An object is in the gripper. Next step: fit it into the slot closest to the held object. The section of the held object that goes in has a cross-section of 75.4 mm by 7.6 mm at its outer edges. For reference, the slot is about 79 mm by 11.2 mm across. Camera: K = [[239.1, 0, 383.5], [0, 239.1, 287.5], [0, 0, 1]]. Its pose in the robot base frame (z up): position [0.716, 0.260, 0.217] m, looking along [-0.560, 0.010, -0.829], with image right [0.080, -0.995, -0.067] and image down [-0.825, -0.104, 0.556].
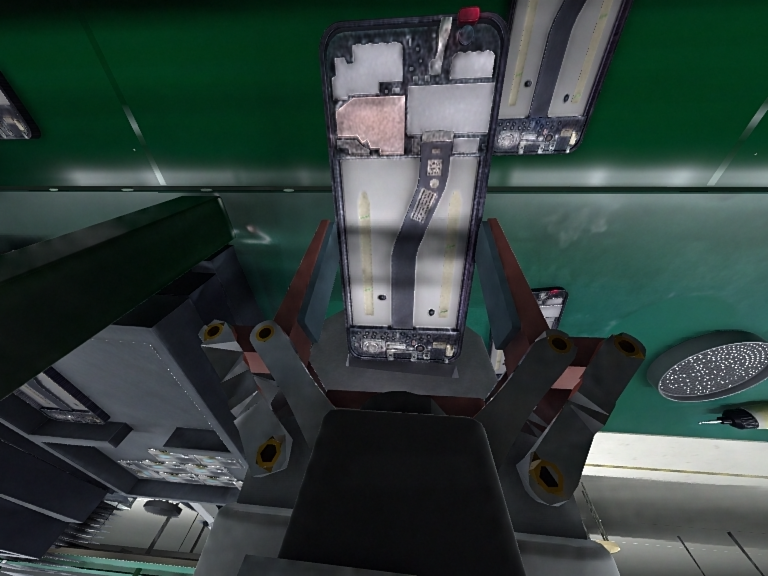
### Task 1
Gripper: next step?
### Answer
Tilt the object's back end 7.1° right and 7.7° closer to the camera, pivoting on its leading end. Then slide it straight in.
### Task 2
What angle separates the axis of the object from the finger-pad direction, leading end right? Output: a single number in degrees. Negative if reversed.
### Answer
-0.6
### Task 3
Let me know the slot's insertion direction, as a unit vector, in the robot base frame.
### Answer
[-1.00, 0.00, 0.00]
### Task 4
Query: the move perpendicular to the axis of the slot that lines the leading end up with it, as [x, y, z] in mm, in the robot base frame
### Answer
[0.0, -0.3, 0.2]
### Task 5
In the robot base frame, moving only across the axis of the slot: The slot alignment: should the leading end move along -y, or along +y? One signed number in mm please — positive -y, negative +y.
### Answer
0.3
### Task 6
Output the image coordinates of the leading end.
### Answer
(403, 358)
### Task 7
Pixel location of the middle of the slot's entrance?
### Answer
(402, 365)
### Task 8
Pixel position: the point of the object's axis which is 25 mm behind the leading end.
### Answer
(403, 328)
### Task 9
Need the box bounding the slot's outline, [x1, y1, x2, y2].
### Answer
[345, 353, 459, 378]
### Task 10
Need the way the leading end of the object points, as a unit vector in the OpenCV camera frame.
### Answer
[0.01, 0.90, 0.43]
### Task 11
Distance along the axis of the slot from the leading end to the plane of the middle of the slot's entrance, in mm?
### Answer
7.9 mm
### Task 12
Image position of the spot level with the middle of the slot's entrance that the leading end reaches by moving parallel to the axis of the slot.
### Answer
(401, 365)
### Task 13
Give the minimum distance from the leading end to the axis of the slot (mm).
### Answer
0.4
